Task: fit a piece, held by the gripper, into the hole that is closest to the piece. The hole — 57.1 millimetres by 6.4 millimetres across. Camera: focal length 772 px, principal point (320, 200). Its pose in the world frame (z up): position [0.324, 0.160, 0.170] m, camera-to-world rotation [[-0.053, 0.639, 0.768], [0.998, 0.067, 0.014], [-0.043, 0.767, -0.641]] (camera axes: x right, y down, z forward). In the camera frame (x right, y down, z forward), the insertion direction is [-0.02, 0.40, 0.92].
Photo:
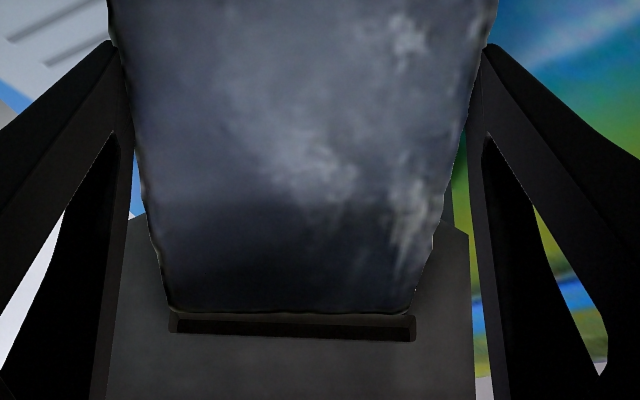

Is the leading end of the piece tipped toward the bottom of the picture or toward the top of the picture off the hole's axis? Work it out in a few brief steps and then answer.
Leading end at (290, 312)
50 mm back along its center line: (292, 139)
If it were straight, that would be at (286, 227)
The difference has a component of 95.8 px toward the top of the picture
At about 5.53 px/mm, that's 95.8 / 5.53 = 17.3 mm
Its back end leans asin(17.3 / 50) = 20° that way, so its leading end points toward the bottom of the picture
=> down
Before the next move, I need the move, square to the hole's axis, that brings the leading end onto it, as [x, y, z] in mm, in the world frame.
[-0.1, 0.2, -0.4]
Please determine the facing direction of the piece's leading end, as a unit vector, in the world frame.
[1.00, 0.02, 0.07]
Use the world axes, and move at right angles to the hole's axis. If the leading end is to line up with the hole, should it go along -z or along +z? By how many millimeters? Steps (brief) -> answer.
Move right ≈ 0.3 mm, along [-0.03, 1.00, -0.05]
Move toward the bottom of the picture ≈ -0.4 mm, along [0.28, 0.06, 0.96]
z: 0.3 × -0.05 + -0.4 × 0.96 = -0.4 mm
=> 0.4 mm -z
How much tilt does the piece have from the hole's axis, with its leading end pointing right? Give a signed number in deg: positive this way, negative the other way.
-1
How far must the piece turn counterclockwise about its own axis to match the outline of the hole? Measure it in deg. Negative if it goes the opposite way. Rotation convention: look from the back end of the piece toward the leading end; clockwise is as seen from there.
-3
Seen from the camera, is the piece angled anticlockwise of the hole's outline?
Yes
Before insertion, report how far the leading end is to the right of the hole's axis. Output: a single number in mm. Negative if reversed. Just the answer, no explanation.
-0.3
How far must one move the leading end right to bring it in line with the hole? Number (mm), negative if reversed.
+0.3
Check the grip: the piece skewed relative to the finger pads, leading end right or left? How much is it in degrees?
0 degrees
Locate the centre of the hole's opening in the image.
(292, 324)
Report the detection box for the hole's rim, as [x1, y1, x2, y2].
[167, 305, 416, 342]
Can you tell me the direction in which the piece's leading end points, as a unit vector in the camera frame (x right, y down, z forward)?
[-0.03, 0.69, 0.72]
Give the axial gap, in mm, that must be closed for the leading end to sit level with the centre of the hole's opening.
Unclear from nearly end-on: roughly 8 to 27 mm. A side view would settle it.
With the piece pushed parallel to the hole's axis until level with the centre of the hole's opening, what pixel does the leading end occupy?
(291, 325)
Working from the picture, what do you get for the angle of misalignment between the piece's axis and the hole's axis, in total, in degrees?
20
